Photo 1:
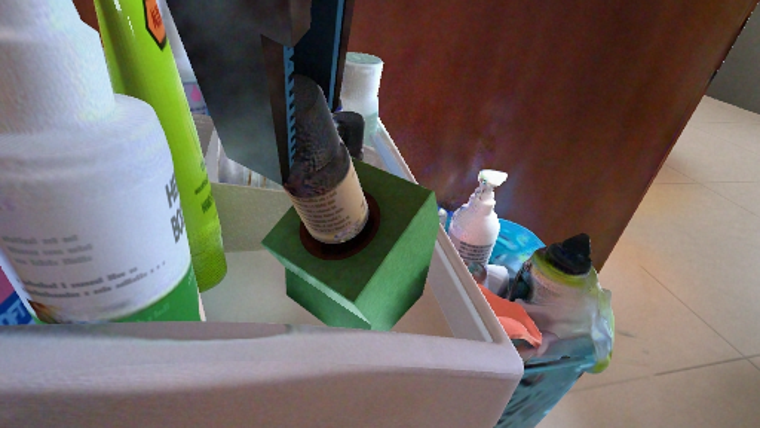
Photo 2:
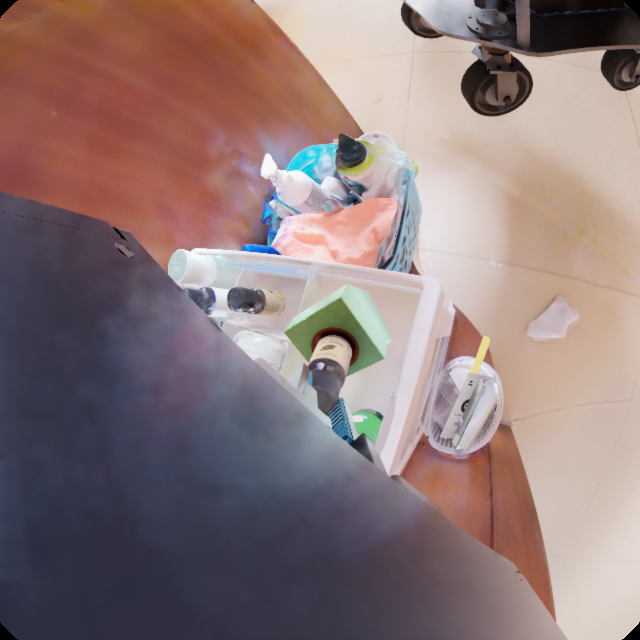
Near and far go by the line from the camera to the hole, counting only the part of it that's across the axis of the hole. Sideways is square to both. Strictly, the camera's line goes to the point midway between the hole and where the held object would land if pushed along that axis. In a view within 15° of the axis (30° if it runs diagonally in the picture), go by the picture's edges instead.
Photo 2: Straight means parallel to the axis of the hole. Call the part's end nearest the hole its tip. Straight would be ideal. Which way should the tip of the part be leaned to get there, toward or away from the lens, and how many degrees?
Toward the lens, 5°

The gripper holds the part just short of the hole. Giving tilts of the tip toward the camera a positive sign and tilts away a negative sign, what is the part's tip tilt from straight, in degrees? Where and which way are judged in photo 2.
-5°
